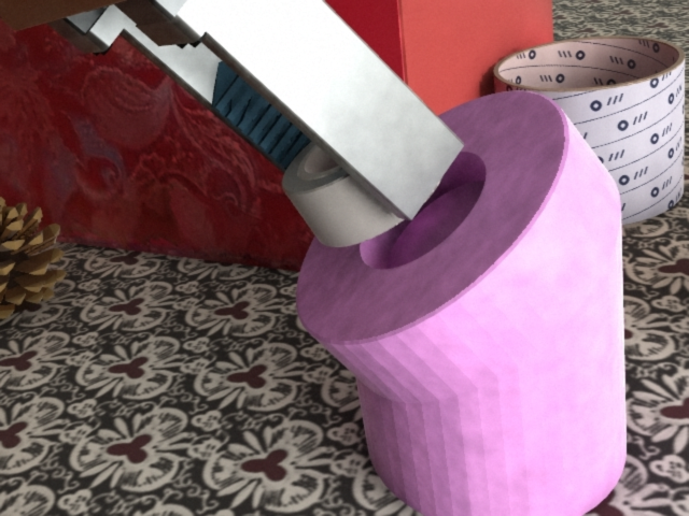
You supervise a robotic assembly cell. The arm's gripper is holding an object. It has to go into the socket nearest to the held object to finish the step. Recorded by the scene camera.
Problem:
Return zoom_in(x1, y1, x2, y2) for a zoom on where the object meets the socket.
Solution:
zoom_in(180, 30, 530, 380)
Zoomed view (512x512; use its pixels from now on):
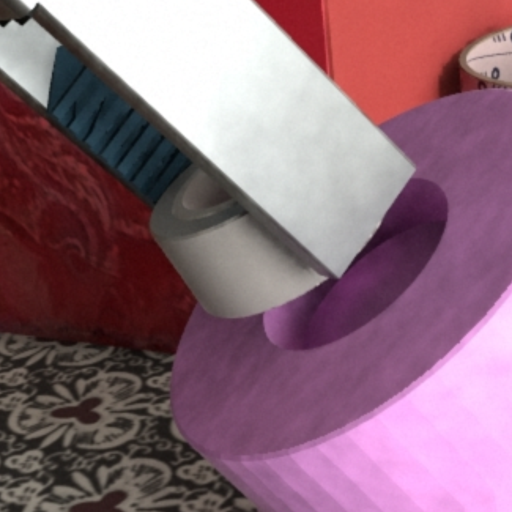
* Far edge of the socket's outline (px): [318, 226]
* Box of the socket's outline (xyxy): [263, 178, 447, 350]
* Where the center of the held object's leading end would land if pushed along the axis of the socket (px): [307, 263]
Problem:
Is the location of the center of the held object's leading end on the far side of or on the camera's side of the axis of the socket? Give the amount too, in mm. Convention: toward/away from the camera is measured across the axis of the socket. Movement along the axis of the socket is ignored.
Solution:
12 mm to the far side
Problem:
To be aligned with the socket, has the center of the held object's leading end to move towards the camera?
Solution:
Yes
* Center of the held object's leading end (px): [293, 248]
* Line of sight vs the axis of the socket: 62°
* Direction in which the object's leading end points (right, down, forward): [0.52, 0.75, 0.42]
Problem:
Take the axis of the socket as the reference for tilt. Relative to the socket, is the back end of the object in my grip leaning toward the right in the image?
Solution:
Yes
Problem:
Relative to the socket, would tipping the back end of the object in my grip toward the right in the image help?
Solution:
No
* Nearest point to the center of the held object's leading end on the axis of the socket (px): [338, 246]
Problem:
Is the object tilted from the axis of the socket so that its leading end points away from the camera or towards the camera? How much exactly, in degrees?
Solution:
3° towards
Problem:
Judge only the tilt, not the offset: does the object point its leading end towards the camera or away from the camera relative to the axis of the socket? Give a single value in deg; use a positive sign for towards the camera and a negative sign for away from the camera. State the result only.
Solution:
3
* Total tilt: 9°
